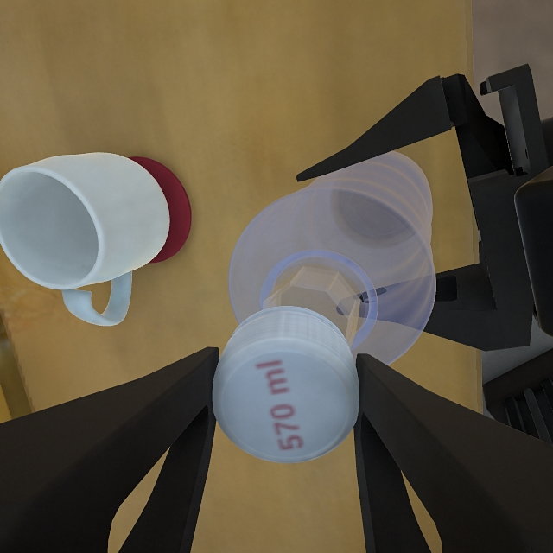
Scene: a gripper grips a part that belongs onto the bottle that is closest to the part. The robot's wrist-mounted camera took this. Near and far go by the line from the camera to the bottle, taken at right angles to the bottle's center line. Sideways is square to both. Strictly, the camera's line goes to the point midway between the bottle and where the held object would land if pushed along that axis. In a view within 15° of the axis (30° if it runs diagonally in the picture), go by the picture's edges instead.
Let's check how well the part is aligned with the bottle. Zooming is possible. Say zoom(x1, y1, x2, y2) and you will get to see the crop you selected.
zoom(170, 210, 410, 450)
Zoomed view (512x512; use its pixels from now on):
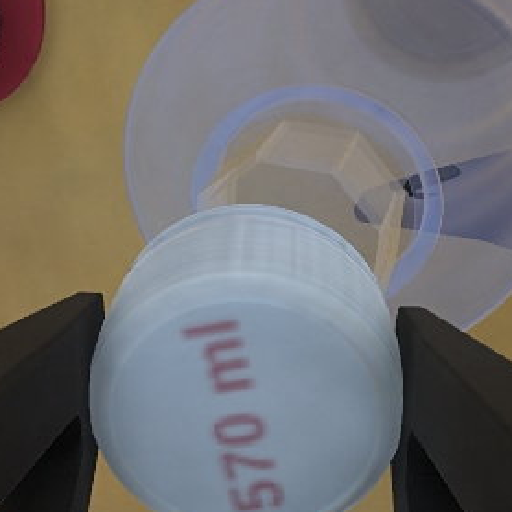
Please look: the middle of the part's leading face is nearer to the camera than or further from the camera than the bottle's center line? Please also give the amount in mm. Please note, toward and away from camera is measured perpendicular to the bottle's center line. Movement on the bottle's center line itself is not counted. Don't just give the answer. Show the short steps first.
Leading end at (250, 325), bottle at (287, 250)
Gap along the axis ≈ 15.5 mm
Pushed straight on, it lands at (281, 270)
Its miss has a component of 20.4 px further from the camera
Scale that way ≈ 6.71 px/mm
Offset = 20.4 / 6.71 = 3.0 mm
Answer: 3.0 mm further
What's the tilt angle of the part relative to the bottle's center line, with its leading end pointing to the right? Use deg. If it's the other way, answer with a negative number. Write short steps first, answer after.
Leading end at (250, 325)
10 mm back along its center line: (247, 372)
If it were straight, that would be at (226, 368)
The difference has a component of 20.3 px to the right
At about 9.18 px/mm, that's 20.3 / 9.18 = 2.2 mm
Its back end leans asin(2.2 / 10) = 13° that way, so its leading end points to the left
Answer: -13
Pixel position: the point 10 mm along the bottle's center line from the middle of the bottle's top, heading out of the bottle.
(268, 283)
